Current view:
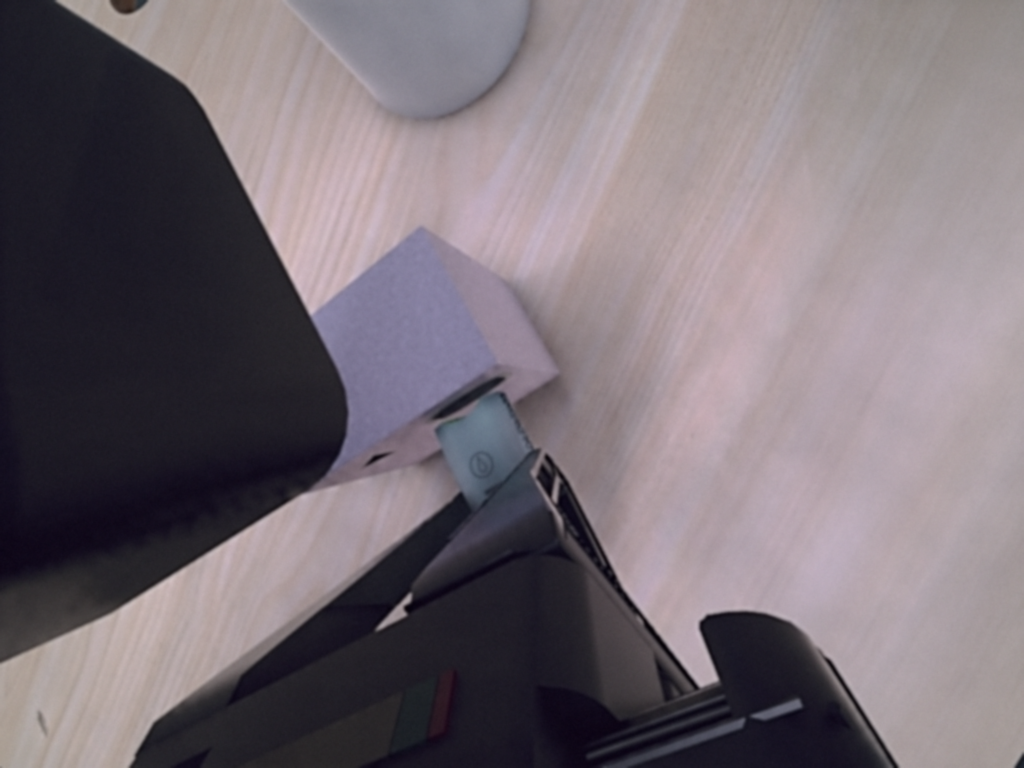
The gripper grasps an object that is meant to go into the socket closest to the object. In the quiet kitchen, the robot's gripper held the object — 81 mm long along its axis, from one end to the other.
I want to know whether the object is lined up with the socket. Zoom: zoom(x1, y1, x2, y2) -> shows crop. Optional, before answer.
zoom(390, 370, 530, 510)
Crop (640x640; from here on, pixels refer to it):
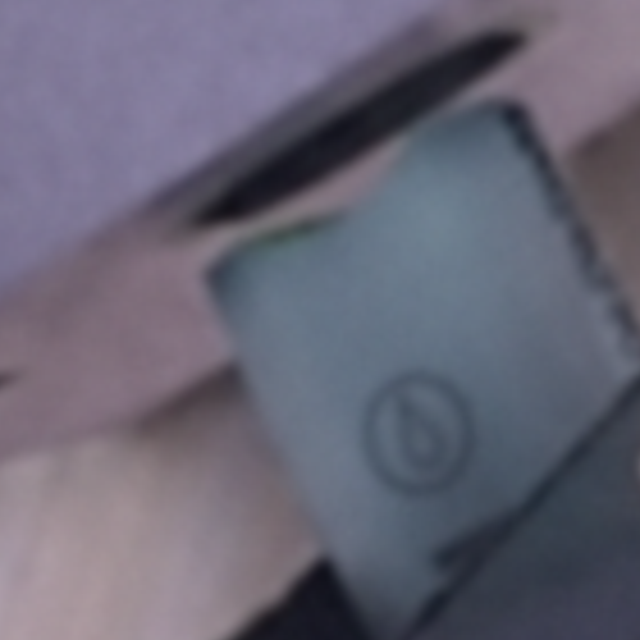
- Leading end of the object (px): (364, 191)
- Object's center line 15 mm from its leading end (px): (462, 393)
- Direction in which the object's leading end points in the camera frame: [-0.44, -0.85, 0.28]
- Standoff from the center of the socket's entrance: 3.8 mm
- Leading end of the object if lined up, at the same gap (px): (387, 181)
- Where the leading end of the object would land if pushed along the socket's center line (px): (338, 141)
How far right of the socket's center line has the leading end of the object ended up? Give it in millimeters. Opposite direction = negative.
-1.6
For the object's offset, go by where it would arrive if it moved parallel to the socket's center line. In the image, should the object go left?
No
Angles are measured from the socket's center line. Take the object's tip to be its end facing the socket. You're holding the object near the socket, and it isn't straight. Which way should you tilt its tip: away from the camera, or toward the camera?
toward
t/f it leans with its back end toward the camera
true
